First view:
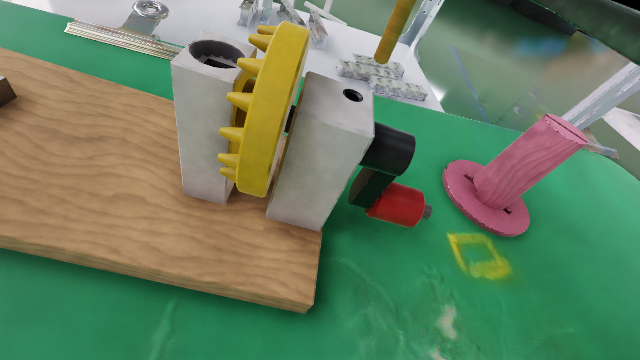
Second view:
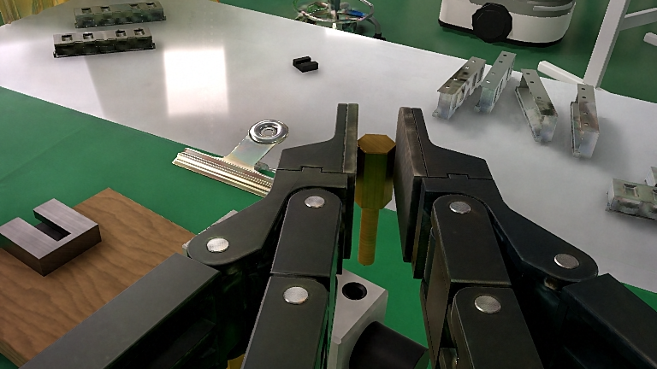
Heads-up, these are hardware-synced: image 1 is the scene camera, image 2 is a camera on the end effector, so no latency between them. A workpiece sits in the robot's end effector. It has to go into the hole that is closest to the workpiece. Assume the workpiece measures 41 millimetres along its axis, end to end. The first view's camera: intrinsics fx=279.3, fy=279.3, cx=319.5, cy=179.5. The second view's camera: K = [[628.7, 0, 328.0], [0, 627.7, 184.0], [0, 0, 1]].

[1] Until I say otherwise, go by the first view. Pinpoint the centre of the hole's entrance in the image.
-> (353, 95)
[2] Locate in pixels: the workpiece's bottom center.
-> (379, 61)
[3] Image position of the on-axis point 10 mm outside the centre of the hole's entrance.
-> (364, 70)
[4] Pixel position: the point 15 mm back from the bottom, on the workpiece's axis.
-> (401, 12)
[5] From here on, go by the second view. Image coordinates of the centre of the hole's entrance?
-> (354, 290)
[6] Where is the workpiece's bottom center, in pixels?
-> (365, 261)
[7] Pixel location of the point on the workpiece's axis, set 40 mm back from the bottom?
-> (375, 146)
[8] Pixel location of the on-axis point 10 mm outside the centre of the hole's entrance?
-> (357, 267)
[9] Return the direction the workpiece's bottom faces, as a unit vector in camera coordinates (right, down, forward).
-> [-0.03, 0.83, 0.56]
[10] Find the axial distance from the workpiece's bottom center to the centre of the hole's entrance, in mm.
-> 15 mm
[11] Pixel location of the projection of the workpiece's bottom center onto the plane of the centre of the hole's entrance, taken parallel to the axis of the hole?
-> (361, 297)
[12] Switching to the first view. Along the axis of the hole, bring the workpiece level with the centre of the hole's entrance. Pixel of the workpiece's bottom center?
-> (361, 99)
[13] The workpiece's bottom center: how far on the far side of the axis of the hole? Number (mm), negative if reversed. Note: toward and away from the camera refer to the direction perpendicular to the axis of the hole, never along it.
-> 0
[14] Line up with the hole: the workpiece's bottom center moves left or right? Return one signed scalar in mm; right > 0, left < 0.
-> -3
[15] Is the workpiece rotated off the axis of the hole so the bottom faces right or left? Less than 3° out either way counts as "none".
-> none
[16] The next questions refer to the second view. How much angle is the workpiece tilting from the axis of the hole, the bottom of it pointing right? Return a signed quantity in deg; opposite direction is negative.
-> 1
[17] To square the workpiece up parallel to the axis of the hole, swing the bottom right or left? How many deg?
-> left, 1°
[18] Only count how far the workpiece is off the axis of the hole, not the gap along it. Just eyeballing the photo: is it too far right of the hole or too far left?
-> It's too far right.
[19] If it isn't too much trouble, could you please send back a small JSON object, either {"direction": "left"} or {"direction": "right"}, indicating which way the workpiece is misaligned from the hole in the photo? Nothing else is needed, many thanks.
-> {"direction": "right"}
